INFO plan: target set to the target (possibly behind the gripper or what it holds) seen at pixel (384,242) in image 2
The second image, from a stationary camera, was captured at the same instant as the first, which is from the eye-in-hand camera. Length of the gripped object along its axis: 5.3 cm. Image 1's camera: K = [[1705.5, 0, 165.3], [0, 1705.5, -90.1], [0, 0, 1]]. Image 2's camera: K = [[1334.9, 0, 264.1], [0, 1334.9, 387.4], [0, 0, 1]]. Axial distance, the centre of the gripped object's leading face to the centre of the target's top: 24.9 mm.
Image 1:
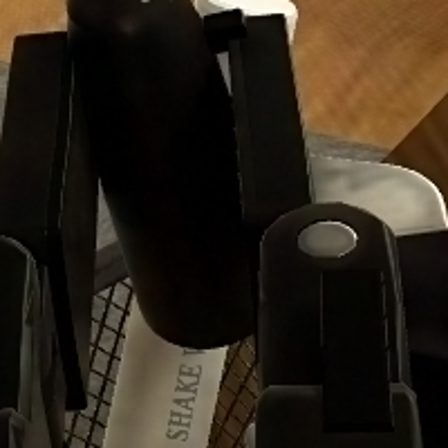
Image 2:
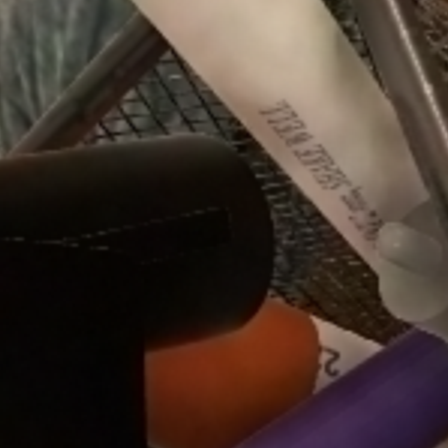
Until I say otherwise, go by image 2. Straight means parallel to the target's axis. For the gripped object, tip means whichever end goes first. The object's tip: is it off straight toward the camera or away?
Away, by 4°.

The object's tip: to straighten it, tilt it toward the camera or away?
Toward, by 4°.

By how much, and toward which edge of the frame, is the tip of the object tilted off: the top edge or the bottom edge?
8° toward the top edge

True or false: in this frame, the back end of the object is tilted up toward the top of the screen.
False

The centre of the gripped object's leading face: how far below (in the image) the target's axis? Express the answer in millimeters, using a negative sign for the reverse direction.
0
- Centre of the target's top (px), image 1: (257, 427)
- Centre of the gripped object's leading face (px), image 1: (212, 287)
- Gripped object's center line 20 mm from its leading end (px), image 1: (179, 180)
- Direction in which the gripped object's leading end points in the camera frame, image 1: [0.21, 0.76, 0.61]
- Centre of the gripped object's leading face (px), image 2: (201, 236)
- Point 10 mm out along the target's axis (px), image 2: (316, 240)
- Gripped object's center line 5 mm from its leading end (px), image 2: (160, 243)
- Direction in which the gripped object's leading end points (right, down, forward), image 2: [0.68, -0.21, 0.70]
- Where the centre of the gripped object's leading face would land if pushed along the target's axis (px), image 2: (385, 240)
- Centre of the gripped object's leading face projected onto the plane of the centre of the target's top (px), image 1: (258, 426)
